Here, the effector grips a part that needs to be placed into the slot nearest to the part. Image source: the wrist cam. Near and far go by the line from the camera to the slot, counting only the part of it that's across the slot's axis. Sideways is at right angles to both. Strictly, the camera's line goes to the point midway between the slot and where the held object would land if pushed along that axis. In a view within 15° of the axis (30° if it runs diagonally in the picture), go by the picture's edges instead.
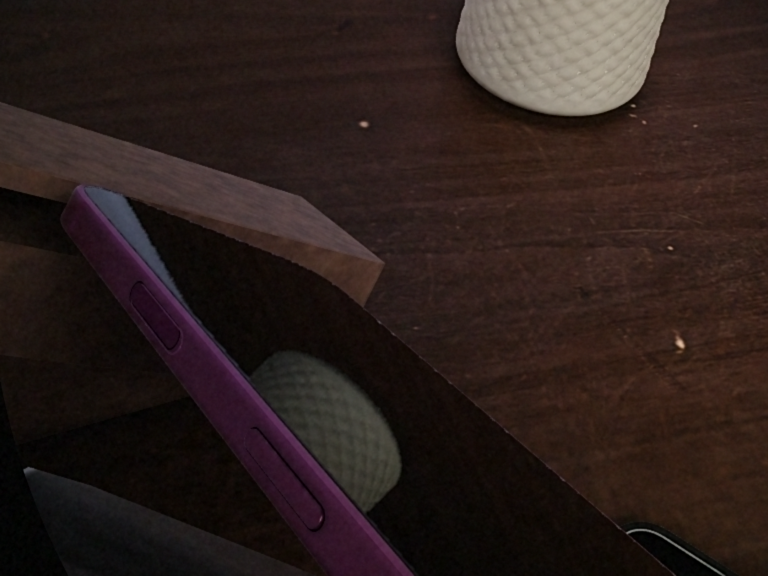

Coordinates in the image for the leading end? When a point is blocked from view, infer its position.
(201, 242)
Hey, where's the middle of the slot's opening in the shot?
(147, 247)
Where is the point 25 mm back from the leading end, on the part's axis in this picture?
(252, 293)
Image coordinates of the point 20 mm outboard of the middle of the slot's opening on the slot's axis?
(182, 288)
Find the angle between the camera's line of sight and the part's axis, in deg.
35
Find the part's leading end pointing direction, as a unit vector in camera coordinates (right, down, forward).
[-0.56, -0.45, 0.69]
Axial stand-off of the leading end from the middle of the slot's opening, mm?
12.8 mm
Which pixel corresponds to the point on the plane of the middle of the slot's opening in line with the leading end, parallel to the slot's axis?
(177, 218)
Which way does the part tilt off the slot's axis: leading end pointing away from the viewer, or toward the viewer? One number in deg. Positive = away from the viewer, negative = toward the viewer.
1
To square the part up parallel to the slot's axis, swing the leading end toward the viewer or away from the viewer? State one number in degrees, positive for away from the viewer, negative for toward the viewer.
-1
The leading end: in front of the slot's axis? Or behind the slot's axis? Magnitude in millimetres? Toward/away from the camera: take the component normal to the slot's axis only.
0.7 mm in front
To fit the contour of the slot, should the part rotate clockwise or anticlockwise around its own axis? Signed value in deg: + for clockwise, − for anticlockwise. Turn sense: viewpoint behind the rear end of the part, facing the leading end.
-6
